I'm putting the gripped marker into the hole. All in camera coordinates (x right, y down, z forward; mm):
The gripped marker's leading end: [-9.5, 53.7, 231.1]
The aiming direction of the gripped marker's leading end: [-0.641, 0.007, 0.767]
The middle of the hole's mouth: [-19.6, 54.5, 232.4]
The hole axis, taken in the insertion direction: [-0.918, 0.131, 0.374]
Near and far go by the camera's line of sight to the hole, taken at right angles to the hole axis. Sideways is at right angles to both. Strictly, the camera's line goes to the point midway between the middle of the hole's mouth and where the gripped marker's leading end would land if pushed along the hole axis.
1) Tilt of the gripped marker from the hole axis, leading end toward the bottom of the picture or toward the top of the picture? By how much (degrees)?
Up, 11°

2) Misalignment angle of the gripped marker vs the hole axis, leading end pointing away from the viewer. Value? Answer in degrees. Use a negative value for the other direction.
27

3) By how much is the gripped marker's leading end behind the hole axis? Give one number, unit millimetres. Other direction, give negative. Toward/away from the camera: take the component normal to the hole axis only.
3
